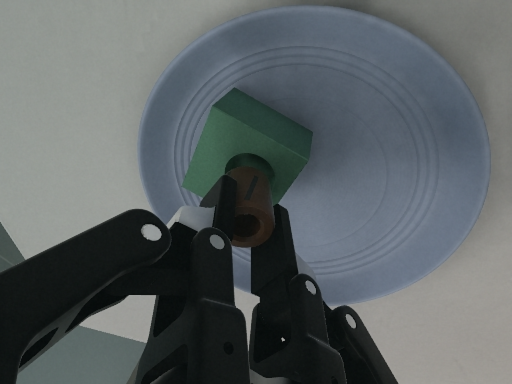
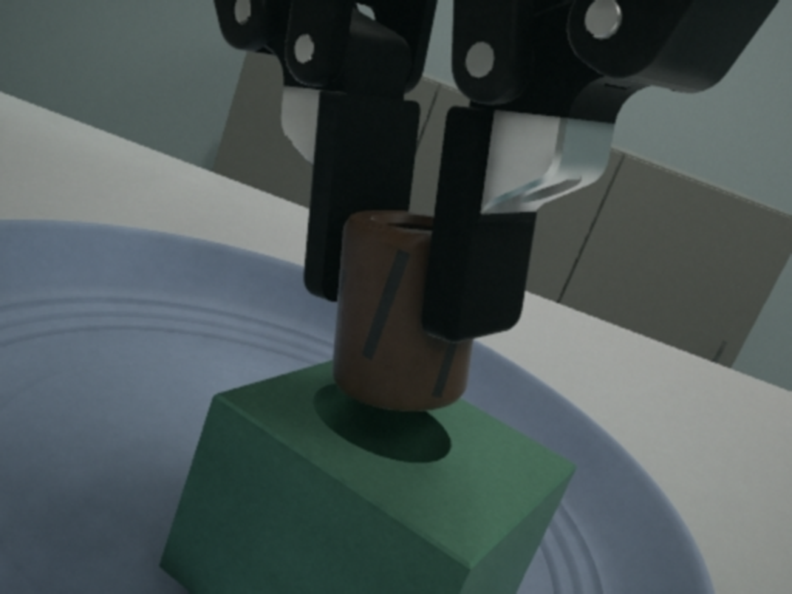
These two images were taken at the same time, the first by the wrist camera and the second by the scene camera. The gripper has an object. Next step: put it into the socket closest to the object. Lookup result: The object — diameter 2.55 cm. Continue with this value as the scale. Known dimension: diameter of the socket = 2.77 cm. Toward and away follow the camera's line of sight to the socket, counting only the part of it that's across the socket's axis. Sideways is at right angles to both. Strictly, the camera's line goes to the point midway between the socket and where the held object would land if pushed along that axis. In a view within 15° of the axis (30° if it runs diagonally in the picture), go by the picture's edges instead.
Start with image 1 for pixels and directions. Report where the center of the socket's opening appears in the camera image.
(249, 176)
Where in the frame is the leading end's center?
(245, 186)
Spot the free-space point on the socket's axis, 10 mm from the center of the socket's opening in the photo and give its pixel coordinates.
(244, 186)
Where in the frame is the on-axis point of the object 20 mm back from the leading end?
(245, 210)
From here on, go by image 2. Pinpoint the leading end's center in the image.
(398, 386)
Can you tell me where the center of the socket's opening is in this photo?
(382, 420)
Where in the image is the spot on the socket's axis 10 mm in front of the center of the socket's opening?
(400, 374)
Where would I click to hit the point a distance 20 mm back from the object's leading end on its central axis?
(409, 284)
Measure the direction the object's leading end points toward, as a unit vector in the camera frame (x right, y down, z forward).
[-0.10, 0.96, 0.25]
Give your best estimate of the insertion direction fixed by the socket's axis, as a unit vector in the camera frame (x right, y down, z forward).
[-0.34, 0.90, 0.28]
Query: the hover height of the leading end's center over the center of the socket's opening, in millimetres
7.0
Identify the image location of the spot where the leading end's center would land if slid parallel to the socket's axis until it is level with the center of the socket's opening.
(386, 418)
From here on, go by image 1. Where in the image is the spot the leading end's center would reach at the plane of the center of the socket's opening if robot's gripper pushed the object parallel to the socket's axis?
(248, 179)
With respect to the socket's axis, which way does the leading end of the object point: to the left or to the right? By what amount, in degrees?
13.9° left
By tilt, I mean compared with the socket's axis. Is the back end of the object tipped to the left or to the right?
right
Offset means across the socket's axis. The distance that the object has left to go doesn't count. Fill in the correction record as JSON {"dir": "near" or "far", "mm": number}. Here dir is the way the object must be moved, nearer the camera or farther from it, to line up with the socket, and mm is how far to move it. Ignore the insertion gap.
{"dir": "near", "mm": 1.6}
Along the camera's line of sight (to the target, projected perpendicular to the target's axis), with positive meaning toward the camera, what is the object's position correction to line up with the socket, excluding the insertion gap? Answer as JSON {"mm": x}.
{"mm": 1.6}
